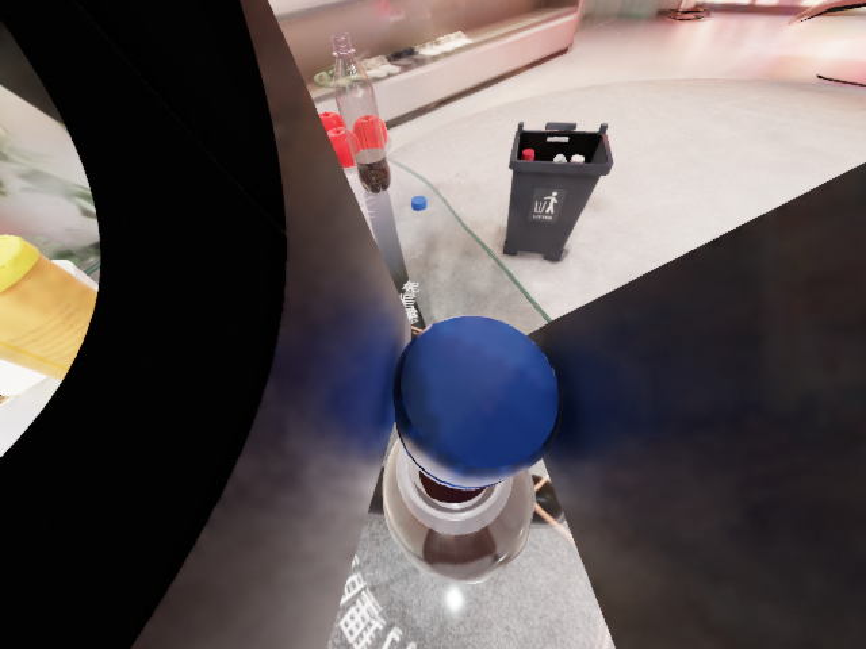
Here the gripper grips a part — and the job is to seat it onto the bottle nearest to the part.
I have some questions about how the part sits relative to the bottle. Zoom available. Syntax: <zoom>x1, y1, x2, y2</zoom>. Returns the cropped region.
<zoom>340, 310, 590, 560</zoom>
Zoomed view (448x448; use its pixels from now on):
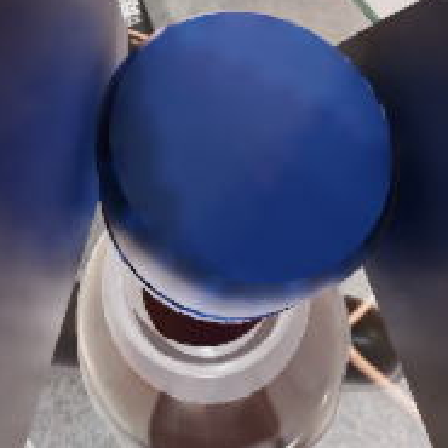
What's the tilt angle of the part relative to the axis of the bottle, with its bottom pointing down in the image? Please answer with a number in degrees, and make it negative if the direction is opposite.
-3
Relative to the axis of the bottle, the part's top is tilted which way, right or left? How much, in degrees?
right, 8 degrees
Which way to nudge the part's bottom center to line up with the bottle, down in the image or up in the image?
down
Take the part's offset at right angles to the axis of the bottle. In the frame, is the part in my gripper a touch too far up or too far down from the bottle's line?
up
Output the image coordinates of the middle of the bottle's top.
(200, 250)
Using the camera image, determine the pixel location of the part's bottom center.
(221, 183)
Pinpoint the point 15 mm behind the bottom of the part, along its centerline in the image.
(242, 142)
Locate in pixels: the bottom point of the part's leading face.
(229, 323)
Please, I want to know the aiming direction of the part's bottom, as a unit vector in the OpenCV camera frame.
[-0.05, 0.54, 0.84]
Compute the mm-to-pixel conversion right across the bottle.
7.6
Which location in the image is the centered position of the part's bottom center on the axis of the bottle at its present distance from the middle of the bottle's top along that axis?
(198, 238)
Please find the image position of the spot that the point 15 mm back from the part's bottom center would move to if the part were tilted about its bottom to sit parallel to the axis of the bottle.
(221, 135)
